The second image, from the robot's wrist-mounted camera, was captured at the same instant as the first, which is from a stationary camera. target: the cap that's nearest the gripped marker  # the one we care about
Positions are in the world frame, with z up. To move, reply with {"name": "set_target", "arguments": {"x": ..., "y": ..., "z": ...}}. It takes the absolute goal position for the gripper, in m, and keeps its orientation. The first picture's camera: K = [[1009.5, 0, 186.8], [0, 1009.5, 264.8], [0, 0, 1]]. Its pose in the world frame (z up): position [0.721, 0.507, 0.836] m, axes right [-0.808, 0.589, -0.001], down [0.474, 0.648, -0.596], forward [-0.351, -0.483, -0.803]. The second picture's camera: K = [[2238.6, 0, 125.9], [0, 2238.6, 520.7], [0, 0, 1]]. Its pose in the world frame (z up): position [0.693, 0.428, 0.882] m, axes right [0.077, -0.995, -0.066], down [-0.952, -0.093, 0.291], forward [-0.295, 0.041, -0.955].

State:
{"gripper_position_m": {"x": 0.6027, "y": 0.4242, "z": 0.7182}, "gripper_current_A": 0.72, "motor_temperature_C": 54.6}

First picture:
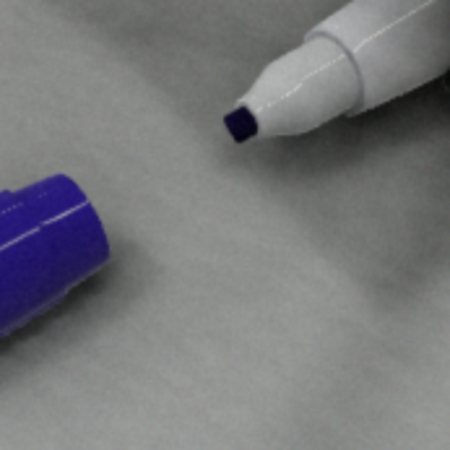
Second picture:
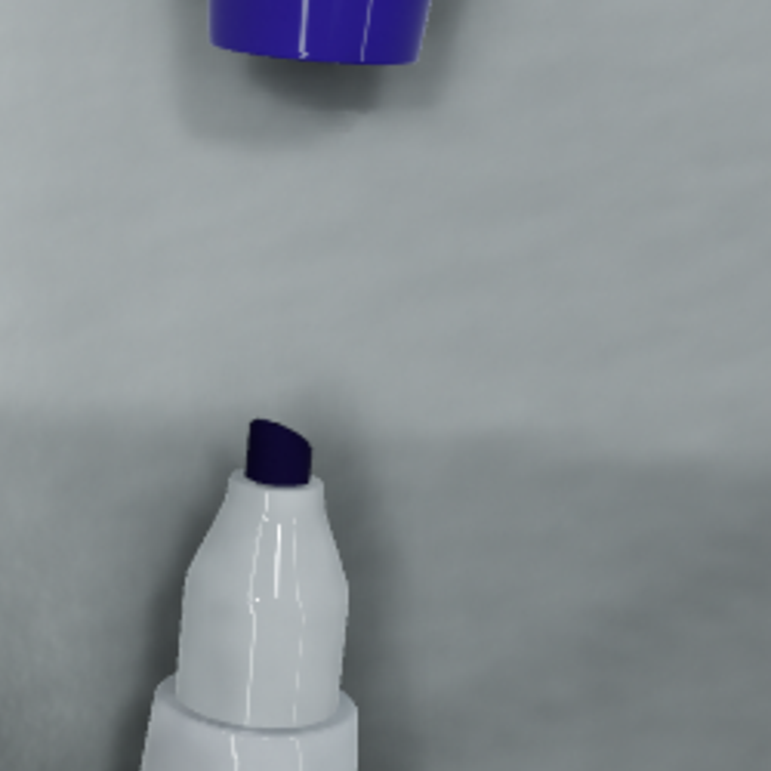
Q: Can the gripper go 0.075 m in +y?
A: {"name": "set_target", "arguments": {"x": 0.6027, "y": 0.4992, "z": 0.7182}}
